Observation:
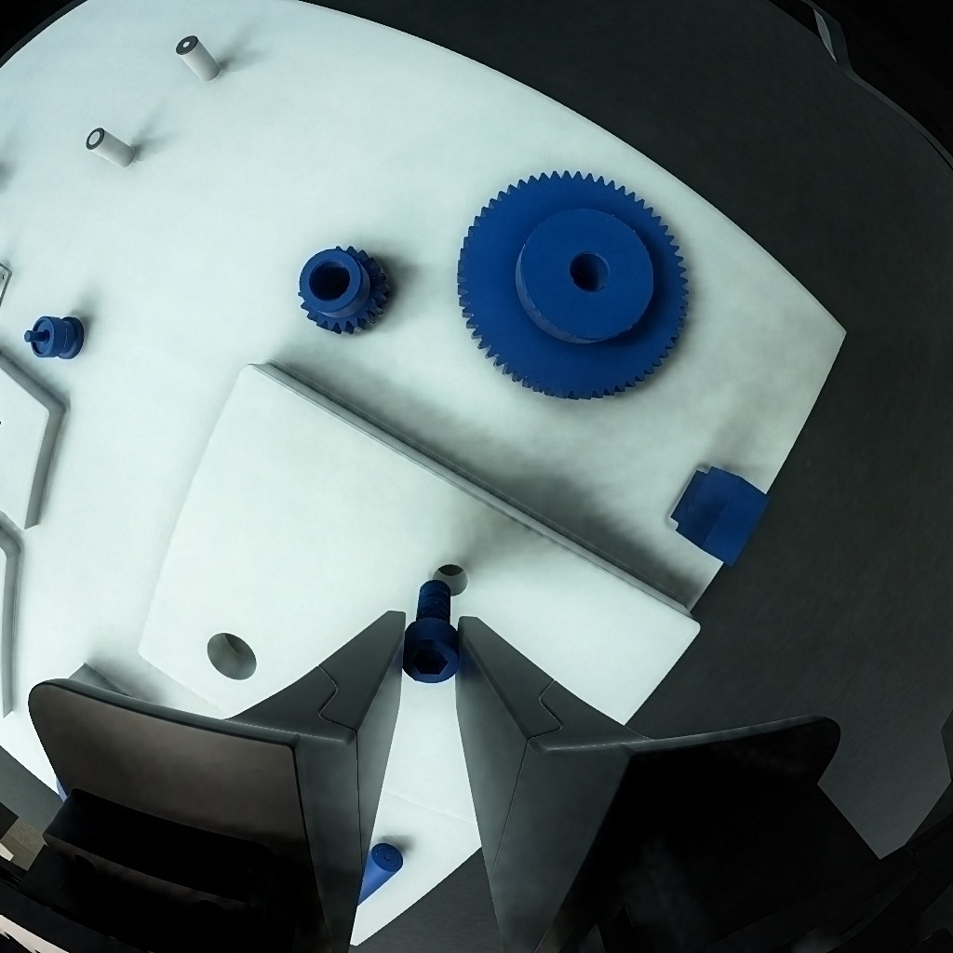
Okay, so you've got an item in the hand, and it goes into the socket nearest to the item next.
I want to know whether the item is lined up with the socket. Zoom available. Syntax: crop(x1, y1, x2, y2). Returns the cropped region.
crop(350, 560, 490, 700)
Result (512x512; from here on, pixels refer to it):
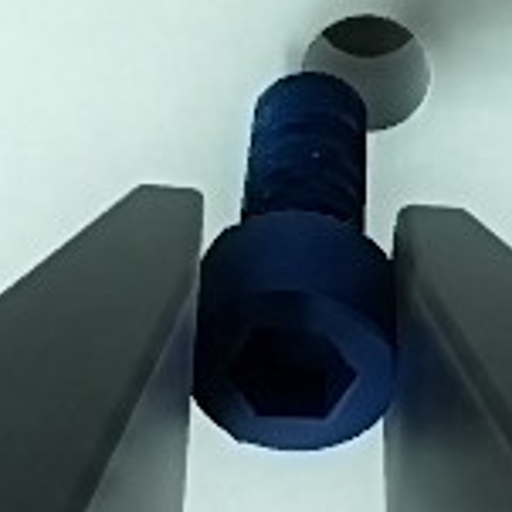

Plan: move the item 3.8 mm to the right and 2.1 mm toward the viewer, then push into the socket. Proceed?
Not yet. Swing the item's rear end 8° toward the viewer, pivoting on its leading end. Then make that move, and guide it straight in.

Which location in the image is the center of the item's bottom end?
(310, 115)

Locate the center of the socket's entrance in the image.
(366, 74)

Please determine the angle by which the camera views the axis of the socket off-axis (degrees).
23°

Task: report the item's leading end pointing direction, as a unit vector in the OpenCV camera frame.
[-0.03, -0.32, 0.95]

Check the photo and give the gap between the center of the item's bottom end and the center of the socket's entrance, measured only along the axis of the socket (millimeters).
2.9 mm

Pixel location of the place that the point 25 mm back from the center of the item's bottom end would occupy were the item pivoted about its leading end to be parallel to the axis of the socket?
(295, 292)

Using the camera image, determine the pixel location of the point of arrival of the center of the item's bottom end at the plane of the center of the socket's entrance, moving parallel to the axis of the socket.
(312, 98)
